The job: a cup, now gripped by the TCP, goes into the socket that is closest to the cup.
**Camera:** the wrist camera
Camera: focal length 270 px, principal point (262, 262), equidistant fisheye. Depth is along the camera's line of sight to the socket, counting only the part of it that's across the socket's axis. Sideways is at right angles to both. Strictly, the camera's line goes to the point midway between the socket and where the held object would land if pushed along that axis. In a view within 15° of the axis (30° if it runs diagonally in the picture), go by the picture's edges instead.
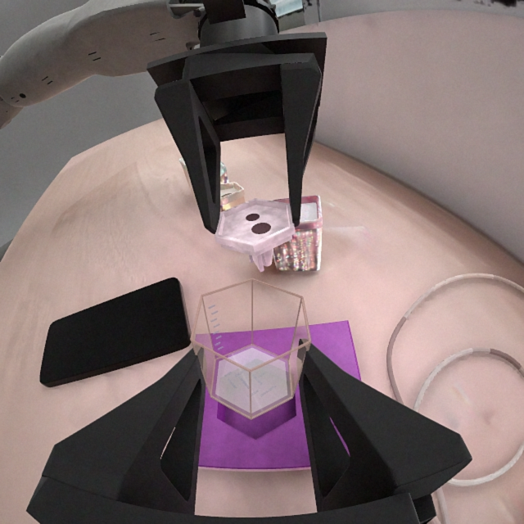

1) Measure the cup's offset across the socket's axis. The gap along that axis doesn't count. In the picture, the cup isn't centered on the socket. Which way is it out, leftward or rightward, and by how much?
Rightward, 2 mm

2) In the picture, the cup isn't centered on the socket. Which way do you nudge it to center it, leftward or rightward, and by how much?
Leftward, 2 mm

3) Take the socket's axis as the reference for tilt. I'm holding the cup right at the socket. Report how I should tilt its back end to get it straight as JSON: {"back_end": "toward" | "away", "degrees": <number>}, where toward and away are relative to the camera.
{"back_end": "toward", "degrees": 4}

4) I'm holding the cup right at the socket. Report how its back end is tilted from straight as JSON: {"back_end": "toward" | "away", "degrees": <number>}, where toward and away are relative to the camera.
{"back_end": "away", "degrees": 4}

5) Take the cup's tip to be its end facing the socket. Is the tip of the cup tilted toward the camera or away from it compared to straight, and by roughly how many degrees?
Toward the camera, 4°

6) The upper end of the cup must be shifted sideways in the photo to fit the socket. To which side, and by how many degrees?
Left, 13°

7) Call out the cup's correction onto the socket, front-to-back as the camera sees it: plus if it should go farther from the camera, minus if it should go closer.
-5 mm

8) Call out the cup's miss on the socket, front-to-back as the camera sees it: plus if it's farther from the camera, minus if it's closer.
+5 mm

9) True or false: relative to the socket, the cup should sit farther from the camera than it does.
False
